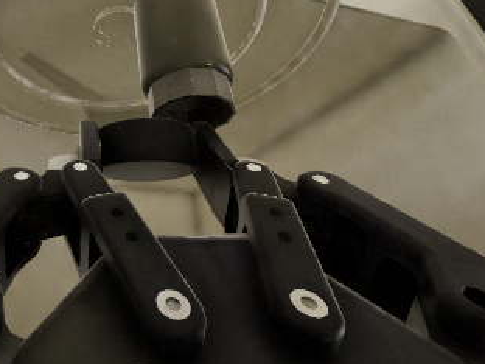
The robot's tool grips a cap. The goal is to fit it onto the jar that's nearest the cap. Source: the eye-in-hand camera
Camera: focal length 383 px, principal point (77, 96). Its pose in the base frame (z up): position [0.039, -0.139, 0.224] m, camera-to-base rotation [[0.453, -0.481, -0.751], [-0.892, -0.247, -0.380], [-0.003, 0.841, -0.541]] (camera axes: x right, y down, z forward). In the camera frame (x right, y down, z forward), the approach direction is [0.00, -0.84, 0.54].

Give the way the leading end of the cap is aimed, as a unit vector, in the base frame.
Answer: [0.15, 0.06, -0.99]

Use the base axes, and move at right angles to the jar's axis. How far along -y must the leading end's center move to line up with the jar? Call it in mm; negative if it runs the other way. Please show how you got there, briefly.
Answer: Move right ≈ 22.0 mm, along [0.67, -0.75, 0.00]
Move farther from the camera ≈ 5.5 mm, along [-0.75, -0.67, 0.00]
y: 22.0 × -0.75 + 5.5 × -0.67 = -20.2 mm
Final answer: 20.2

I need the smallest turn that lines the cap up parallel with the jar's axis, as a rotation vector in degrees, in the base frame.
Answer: [-4, 8, 0]

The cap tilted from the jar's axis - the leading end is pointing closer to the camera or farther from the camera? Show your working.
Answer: If it were straight, the cap would be seen about 63° from end-on
It's seen about 72° from end-on
Its tail end leans 72 - 63 = 9° farther from the camera, so its leading end points closer to the camera
Final answer: Closer

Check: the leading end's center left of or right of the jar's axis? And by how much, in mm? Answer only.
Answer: Left, 22.0 mm

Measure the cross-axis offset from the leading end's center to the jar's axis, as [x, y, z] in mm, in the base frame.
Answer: [10.5, -20.1, 0.0]

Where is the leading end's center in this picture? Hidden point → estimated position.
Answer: (143, 133)

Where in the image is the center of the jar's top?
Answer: (192, 116)

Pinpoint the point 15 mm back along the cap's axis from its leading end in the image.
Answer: (145, 167)

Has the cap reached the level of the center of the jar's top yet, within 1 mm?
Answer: No

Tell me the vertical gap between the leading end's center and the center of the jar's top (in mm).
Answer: 8.2 mm

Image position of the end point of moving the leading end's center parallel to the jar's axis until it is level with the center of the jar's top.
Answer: (141, 116)

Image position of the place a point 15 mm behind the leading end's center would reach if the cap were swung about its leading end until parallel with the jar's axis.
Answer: (146, 165)
